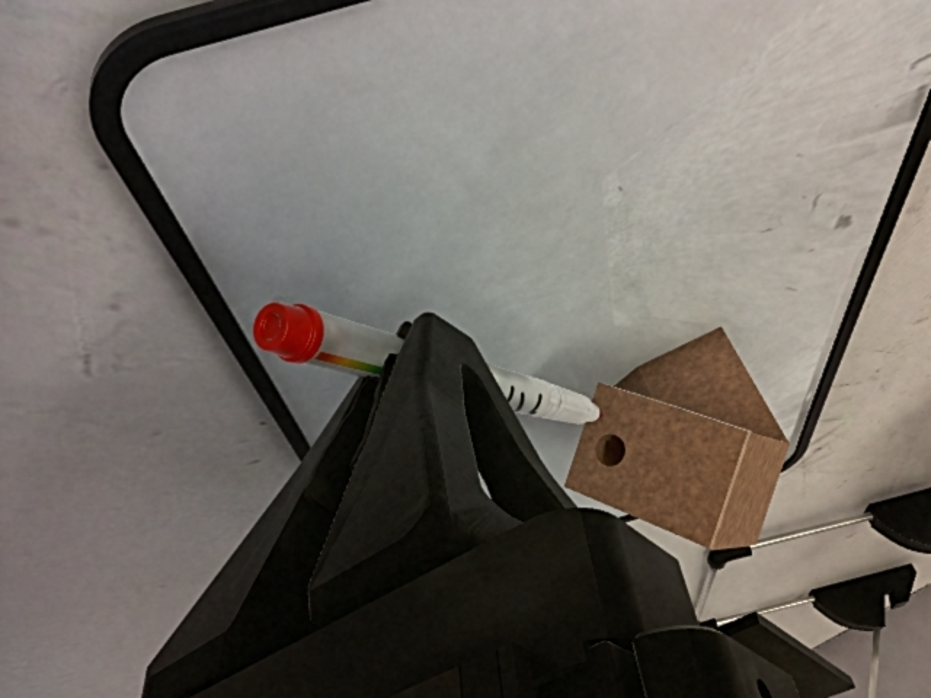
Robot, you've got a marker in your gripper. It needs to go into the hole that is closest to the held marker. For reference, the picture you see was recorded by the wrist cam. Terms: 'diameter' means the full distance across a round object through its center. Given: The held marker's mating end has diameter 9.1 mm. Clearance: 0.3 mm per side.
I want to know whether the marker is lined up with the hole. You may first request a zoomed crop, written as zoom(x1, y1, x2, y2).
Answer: zoom(510, 340, 660, 490)
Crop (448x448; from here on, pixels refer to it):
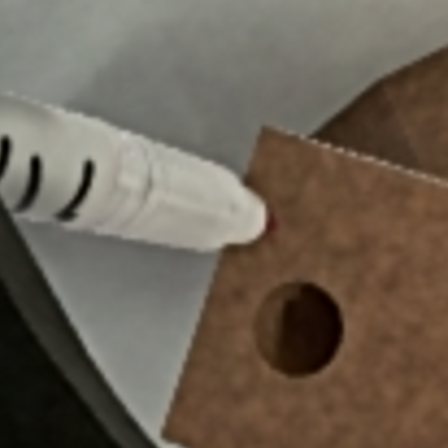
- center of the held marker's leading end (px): (270, 224)
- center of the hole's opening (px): (298, 328)
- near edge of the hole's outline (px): (342, 338)
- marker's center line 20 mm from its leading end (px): (179, 200)
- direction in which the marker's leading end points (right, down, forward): [0.54, 0.18, 0.82]
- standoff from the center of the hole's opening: 12.8 mm
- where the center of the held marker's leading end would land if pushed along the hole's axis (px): (324, 237)
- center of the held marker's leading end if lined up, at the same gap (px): (243, 320)
